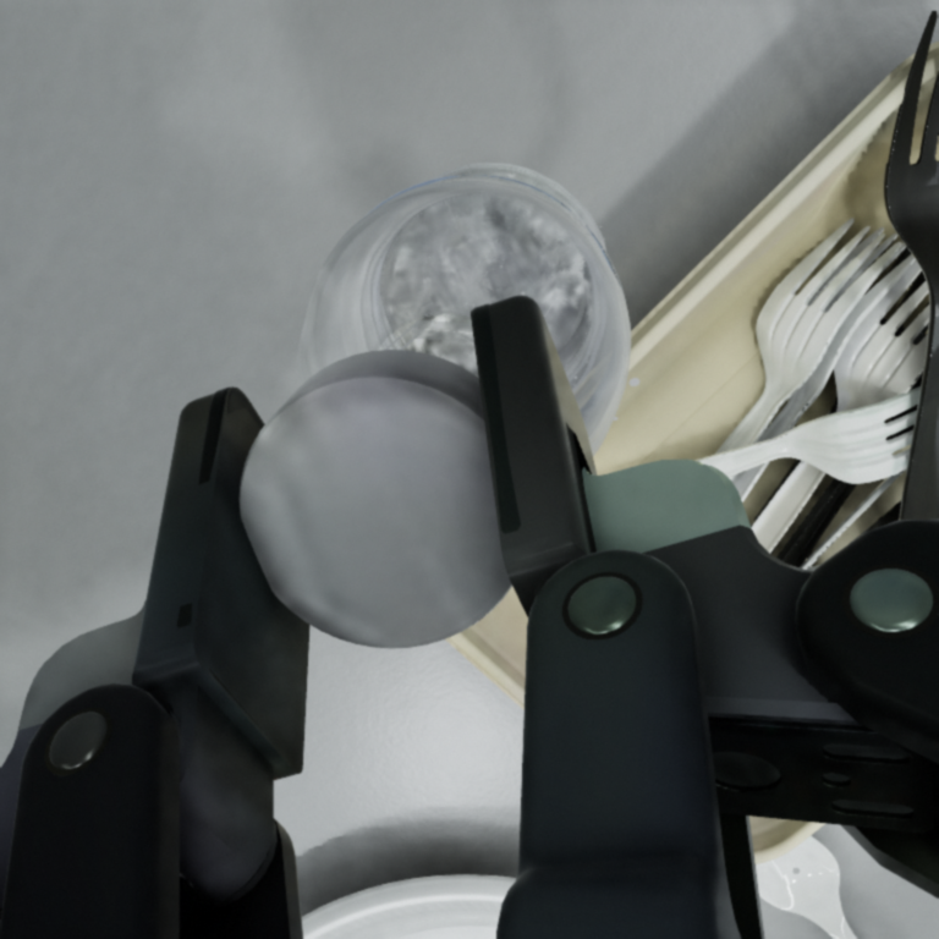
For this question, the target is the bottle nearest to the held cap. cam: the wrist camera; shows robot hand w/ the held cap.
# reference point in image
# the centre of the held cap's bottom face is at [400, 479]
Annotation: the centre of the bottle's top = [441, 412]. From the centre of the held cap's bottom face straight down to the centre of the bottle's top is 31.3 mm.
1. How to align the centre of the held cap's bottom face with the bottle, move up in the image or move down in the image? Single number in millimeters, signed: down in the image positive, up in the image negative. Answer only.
-0.6
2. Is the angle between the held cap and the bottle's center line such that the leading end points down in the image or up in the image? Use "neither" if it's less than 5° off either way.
neither
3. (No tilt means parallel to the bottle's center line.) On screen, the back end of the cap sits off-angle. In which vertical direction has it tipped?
Down
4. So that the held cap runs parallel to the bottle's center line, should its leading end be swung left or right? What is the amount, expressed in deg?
1° left
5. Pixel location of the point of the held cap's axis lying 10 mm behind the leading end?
[385, 512]
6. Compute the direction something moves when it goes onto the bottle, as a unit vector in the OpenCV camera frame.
[0.06, -0.27, 0.96]
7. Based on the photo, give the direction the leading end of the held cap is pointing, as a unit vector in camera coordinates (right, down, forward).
[0.08, -0.32, 0.94]
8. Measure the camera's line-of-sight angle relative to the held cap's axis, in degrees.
21
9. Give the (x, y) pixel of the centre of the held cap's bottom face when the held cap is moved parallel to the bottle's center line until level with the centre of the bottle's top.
[427, 416]
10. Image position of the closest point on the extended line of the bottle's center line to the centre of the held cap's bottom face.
[416, 474]
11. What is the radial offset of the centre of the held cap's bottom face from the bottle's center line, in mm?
2.0
